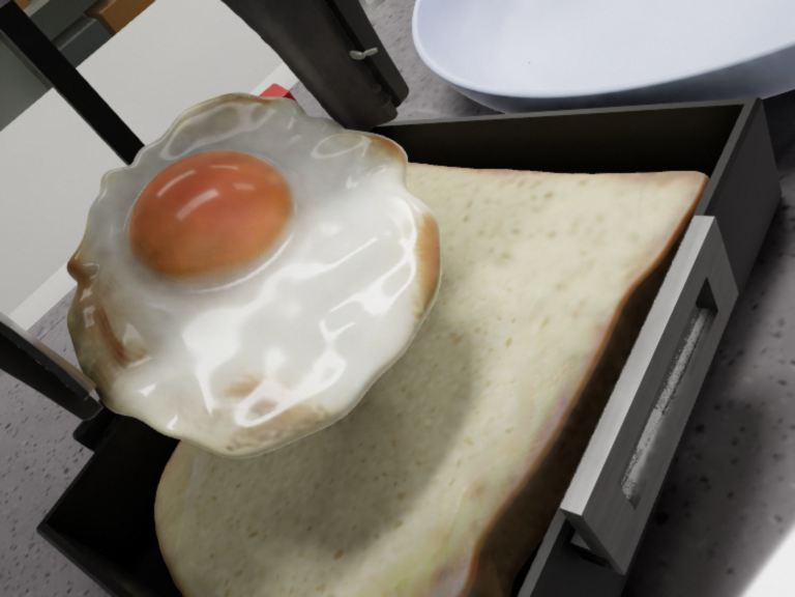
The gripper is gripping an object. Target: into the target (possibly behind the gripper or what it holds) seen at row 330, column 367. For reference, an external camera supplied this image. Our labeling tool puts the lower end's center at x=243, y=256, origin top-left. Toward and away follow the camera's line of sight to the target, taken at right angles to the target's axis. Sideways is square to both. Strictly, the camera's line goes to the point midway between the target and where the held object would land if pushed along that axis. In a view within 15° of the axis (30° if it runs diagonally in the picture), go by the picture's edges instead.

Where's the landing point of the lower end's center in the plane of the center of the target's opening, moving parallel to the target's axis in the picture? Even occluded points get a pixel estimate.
x=310, y=328
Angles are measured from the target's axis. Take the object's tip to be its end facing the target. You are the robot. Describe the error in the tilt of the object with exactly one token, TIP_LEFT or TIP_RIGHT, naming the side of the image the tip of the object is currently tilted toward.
TIP_LEFT
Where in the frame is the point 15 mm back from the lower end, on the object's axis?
x=221, y=211
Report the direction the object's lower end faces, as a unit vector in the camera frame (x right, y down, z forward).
[0.17, 0.61, 0.77]
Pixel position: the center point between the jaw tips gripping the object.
x=256, y=249
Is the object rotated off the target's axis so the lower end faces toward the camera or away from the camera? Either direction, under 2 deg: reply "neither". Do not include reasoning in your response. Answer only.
away
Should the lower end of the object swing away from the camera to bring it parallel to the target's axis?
no
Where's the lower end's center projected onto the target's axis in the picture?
x=302, y=252
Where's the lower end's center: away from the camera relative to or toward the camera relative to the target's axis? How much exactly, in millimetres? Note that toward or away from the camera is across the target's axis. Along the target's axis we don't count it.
away, 16.1 mm
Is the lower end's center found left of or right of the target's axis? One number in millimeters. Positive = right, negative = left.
-10.5
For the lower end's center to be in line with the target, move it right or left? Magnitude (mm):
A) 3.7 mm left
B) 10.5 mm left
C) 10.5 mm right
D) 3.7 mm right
C
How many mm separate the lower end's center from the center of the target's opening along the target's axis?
28.2 mm
